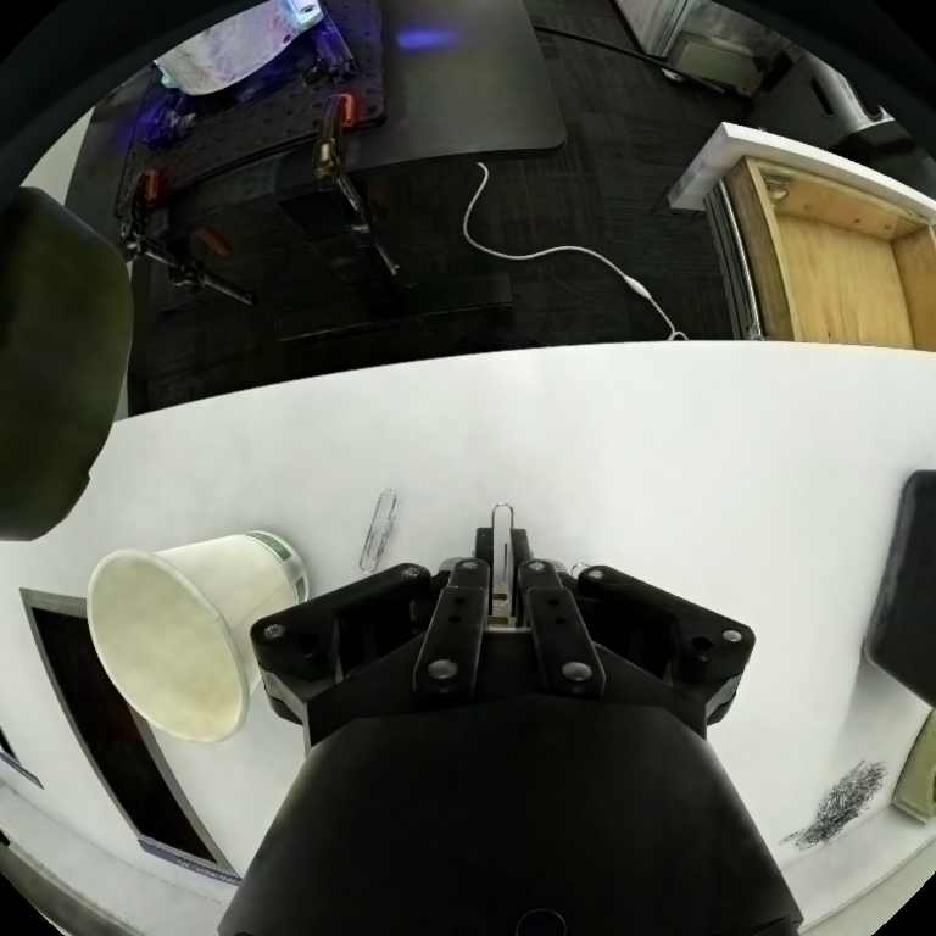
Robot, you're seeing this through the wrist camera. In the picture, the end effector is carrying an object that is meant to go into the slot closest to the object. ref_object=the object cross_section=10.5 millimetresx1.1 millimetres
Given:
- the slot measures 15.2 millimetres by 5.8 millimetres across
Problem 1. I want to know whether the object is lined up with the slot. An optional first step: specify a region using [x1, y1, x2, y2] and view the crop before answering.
[410, 510, 550, 650]
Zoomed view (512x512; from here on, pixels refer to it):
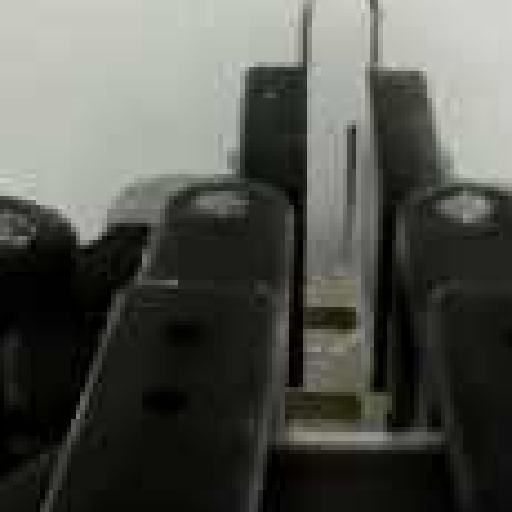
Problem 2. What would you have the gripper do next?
Swing the object's rear end 4° right and 6° toward the camera, pivoting on its leading end. Twist it 10° clockwise, as seen from its rear end. Move the object 2.2 mm left. Then guide it straight in.
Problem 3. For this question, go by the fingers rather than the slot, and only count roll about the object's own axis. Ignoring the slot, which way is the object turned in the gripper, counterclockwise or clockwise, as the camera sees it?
It's turned counterclockwise in the gripper.
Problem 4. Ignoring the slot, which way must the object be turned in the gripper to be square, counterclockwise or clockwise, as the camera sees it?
It must be turned clockwise in the gripper.
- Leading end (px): (327, 358)
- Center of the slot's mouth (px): (303, 404)
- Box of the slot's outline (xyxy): [241, 386, 365, 422]
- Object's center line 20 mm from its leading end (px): (331, 212)
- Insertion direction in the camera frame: [-0.05, 0.95, 0.32]
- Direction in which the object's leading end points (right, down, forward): [0.00, 0.98, 0.21]
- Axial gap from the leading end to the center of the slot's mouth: 7.2 mm
